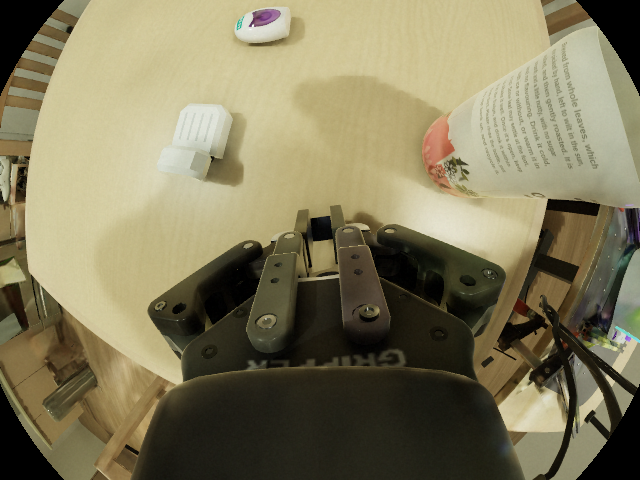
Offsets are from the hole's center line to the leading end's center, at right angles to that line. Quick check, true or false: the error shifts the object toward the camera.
False
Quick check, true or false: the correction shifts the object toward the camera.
True
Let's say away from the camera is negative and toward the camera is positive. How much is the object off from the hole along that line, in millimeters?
-7 mm
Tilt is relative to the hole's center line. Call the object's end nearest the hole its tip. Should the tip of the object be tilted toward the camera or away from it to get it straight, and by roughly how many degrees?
Away from the camera, 6°
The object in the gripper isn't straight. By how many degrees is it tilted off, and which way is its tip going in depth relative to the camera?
6°, tip toward the camera
